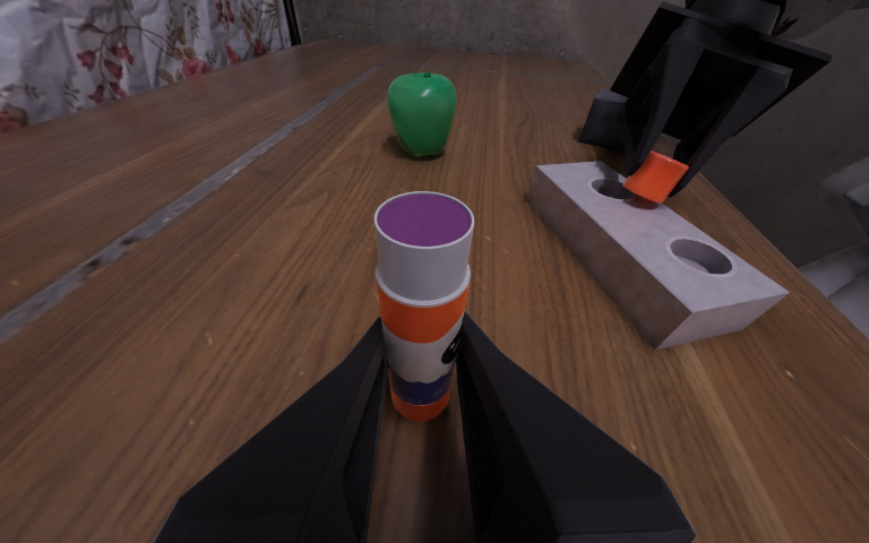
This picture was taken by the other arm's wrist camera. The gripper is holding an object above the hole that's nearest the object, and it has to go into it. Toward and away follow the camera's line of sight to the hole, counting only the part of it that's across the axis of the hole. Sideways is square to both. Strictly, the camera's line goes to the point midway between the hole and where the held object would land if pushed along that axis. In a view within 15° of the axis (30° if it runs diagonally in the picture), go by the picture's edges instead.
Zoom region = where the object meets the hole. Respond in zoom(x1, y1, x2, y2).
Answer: zoom(550, 100, 740, 290)
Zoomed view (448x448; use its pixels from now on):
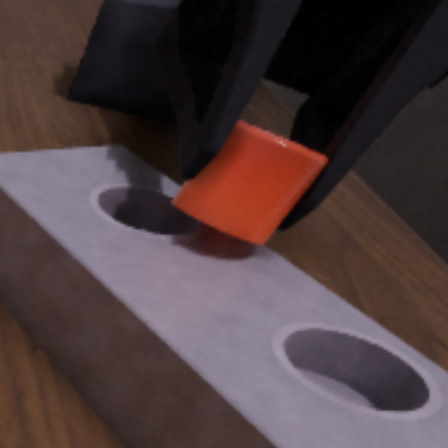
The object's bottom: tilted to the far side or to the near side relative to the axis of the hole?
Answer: Near side
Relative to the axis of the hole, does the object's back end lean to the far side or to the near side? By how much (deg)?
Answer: Far side, 16°
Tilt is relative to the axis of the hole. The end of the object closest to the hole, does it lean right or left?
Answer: It leans left.
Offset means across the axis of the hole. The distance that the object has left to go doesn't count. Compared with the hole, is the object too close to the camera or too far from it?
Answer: Too close
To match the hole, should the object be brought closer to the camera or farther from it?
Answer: Farther
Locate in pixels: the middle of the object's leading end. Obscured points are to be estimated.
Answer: (216, 222)
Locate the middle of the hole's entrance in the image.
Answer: (148, 210)
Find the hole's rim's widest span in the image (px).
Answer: 106 px
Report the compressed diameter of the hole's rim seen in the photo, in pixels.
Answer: 41 px
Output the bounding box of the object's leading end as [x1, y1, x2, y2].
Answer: [171, 200, 263, 245]
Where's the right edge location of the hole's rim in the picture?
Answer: (199, 226)
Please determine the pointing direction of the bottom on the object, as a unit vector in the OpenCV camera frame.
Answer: [-0.31, 0.77, 0.55]
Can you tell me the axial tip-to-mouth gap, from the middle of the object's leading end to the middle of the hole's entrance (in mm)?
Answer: 5.4 mm
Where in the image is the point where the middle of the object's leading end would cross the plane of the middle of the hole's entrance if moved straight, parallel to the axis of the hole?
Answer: (207, 238)
